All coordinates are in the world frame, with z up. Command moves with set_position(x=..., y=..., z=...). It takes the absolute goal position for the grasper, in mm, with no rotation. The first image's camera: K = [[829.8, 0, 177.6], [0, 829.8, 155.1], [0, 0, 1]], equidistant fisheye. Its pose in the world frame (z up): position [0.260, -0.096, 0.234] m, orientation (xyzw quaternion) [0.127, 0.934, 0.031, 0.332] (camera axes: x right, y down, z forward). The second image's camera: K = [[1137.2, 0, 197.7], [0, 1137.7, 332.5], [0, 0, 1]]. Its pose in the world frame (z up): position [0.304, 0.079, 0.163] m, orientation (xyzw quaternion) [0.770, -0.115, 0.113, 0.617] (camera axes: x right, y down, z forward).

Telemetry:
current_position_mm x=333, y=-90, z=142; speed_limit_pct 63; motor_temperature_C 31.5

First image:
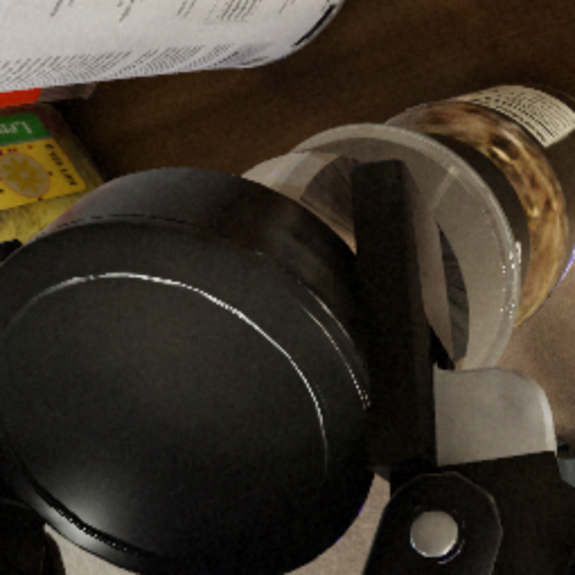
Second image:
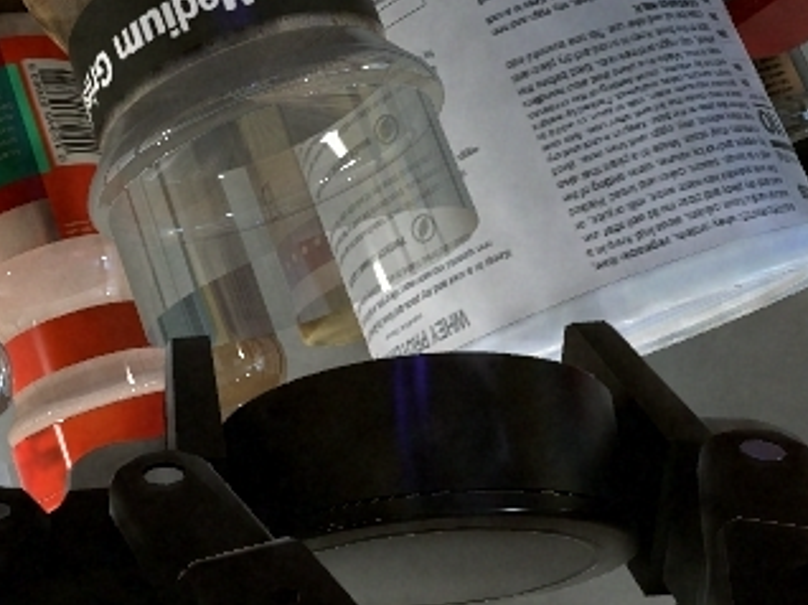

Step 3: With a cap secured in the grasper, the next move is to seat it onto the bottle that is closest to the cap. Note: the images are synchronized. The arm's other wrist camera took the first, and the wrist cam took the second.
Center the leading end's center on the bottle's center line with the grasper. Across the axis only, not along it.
set_position(x=327, y=-89, z=142)
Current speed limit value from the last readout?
63%
